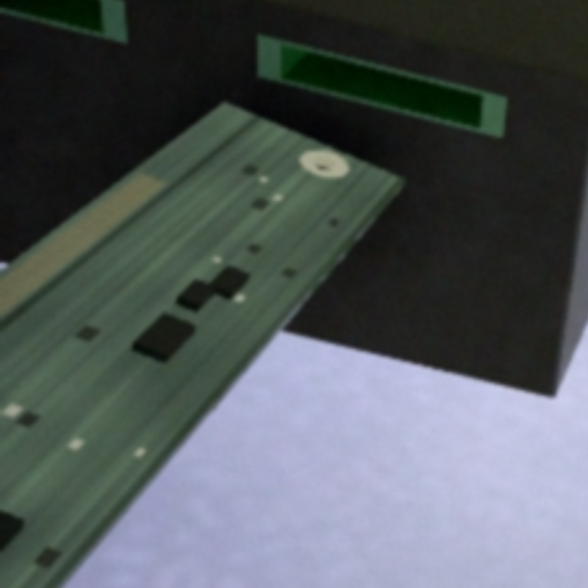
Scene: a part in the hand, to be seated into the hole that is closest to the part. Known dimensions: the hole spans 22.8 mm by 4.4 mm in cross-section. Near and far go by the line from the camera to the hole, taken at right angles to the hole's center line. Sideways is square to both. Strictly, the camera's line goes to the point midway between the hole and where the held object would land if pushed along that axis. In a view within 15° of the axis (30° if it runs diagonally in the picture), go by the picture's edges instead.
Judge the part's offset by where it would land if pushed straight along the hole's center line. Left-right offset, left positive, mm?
1.2 mm

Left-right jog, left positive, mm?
-1.2 mm

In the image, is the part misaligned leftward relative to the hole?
Yes

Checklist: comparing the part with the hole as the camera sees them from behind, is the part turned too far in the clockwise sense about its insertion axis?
Yes

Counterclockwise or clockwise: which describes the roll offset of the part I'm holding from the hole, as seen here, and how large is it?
Clockwise, 11°.

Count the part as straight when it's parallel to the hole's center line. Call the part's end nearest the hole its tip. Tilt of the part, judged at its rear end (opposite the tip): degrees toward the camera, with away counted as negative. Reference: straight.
7°

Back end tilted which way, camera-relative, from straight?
Toward the camera.

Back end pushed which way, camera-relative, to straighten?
Away from the camera.
